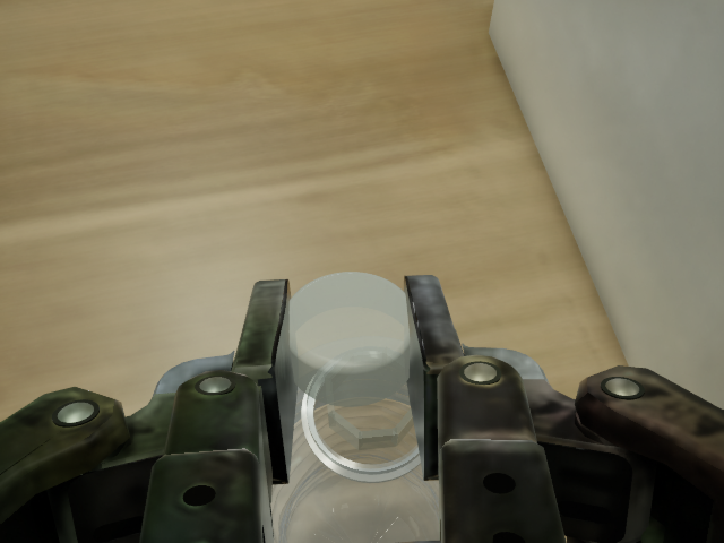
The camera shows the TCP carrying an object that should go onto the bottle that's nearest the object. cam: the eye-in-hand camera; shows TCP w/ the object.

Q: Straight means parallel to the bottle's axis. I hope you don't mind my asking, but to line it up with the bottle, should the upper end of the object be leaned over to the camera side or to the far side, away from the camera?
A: Camera side

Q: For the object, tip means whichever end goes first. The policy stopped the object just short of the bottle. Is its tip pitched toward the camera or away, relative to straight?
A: Its tip is pitched toward the camera.

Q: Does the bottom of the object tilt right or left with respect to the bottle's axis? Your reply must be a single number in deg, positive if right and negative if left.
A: 2

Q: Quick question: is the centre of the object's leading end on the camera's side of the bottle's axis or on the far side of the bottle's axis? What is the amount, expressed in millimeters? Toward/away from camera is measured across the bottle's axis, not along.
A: far side, 4.8 mm

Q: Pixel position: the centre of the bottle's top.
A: [373, 391]

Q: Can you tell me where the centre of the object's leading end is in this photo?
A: [351, 353]

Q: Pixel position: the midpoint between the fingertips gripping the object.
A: [348, 318]

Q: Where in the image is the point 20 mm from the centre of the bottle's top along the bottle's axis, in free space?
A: [375, 350]

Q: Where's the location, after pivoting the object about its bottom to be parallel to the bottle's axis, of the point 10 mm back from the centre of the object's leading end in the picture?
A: [350, 332]

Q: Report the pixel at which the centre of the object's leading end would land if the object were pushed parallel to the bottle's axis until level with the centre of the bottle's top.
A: [351, 368]
